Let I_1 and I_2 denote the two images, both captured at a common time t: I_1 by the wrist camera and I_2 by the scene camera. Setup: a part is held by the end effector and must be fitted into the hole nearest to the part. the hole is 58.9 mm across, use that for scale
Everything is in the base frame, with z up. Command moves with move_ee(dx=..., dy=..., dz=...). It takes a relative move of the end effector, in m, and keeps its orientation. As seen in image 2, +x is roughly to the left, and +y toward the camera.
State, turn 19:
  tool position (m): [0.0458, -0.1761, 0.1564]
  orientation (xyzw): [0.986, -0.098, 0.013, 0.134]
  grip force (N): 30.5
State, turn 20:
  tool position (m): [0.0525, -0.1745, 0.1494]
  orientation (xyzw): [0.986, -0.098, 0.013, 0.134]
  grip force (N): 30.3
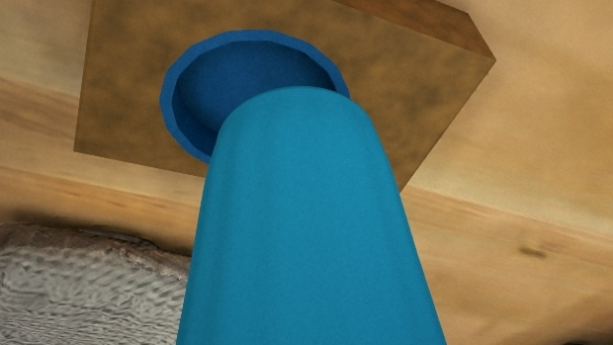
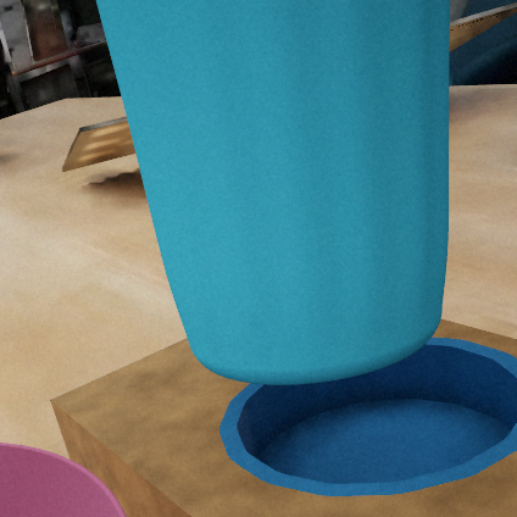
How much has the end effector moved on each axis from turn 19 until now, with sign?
[0.0067, 0.0016, -0.0070]
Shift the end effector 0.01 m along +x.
move_ee(dx=0.0100, dy=0.0000, dz=0.0000)
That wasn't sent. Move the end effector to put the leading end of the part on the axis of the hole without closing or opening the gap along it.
move_ee(dx=-0.0088, dy=0.0107, dz=0.0000)
